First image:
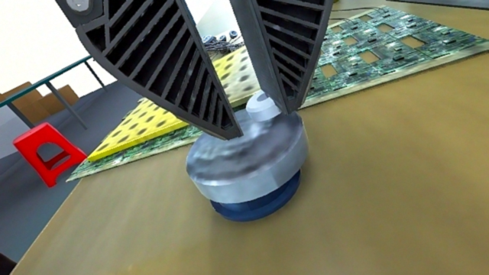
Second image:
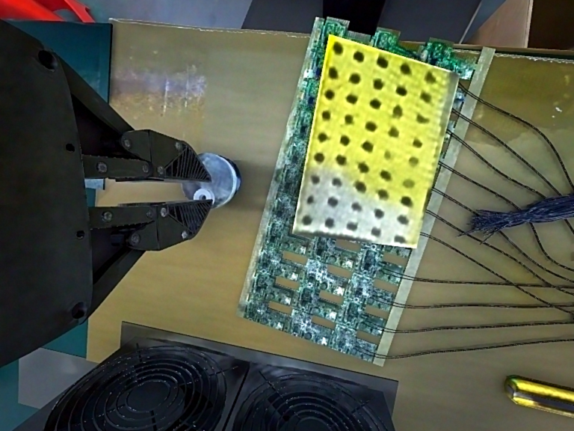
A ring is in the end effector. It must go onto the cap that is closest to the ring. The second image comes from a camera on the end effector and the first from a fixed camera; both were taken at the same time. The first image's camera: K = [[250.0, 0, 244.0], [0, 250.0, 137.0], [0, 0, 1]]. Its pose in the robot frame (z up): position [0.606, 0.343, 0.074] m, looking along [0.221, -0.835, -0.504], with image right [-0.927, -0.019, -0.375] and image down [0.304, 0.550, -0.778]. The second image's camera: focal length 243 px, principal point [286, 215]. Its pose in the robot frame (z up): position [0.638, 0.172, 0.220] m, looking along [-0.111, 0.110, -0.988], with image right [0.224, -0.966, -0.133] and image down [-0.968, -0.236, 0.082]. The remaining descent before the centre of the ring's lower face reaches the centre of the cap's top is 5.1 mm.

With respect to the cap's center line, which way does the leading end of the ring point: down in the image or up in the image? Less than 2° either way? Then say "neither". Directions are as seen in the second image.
Down

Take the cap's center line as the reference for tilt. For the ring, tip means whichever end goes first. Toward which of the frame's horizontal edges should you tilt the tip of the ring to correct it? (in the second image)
Toward the top edge

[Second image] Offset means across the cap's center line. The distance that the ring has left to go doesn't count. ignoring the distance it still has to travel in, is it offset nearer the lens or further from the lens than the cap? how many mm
nearer the lens, 2.1 mm

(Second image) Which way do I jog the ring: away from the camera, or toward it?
away

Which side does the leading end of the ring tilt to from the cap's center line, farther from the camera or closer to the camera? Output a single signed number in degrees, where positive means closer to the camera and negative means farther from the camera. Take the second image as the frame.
-1
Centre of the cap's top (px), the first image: [240, 136]
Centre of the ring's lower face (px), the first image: [270, 107]
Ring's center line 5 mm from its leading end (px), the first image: [264, 96]
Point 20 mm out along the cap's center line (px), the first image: [217, 89]
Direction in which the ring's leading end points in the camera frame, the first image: [0.47, 0.74, 0.47]
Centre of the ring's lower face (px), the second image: [205, 198]
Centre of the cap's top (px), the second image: [206, 181]
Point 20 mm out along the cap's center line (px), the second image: [193, 179]
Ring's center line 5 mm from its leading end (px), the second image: [202, 198]
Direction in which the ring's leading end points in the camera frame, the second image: [0.10, 0.02, 0.99]
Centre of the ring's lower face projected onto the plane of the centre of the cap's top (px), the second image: [208, 198]
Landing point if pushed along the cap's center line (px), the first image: [274, 118]
